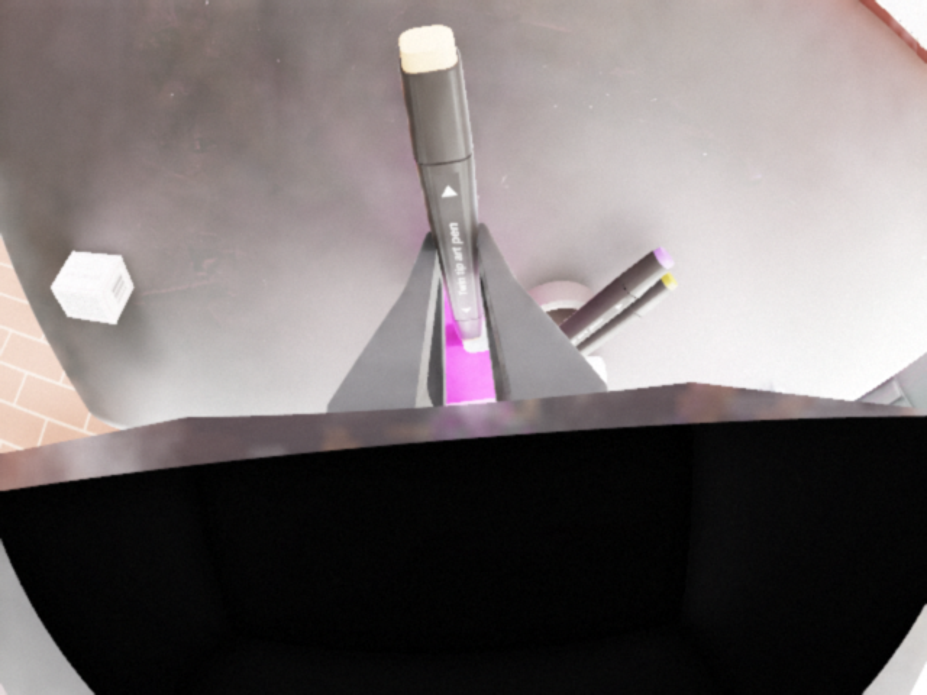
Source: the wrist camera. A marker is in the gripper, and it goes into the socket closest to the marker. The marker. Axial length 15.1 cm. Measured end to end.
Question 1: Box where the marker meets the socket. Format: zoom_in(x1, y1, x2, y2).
zoom_in(380, 240, 530, 390)
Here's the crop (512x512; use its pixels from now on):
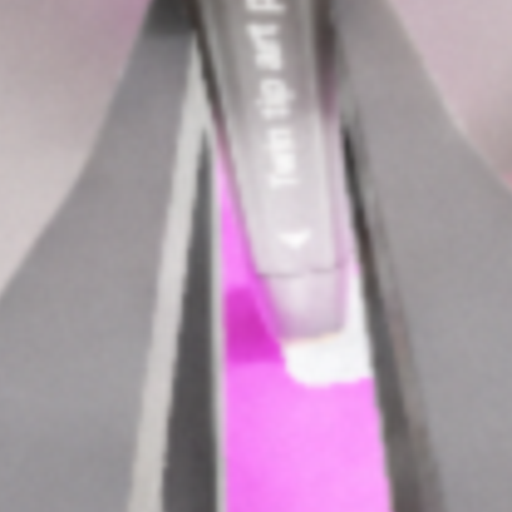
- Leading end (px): x=307, y=312
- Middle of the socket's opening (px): x=342, y=328
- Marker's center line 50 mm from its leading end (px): x=283, y=144
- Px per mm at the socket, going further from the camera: 5.7
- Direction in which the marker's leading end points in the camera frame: [0.07, 0.34, 0.94]
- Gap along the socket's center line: 2 mm
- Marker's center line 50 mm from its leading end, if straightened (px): x=236, y=63
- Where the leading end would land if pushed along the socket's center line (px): x=310, y=323
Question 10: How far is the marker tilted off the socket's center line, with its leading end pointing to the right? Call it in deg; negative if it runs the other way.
-3
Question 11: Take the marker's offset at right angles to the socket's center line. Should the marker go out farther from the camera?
No
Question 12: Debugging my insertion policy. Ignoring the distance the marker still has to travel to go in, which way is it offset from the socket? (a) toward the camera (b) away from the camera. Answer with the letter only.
b
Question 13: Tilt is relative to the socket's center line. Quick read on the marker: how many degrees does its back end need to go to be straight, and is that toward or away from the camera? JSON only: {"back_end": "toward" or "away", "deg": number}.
{"back_end": "away", "deg": 15}
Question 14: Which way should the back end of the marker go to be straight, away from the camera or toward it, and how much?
Away from the camera, 15 degrees.
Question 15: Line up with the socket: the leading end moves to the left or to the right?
Right
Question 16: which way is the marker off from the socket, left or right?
left
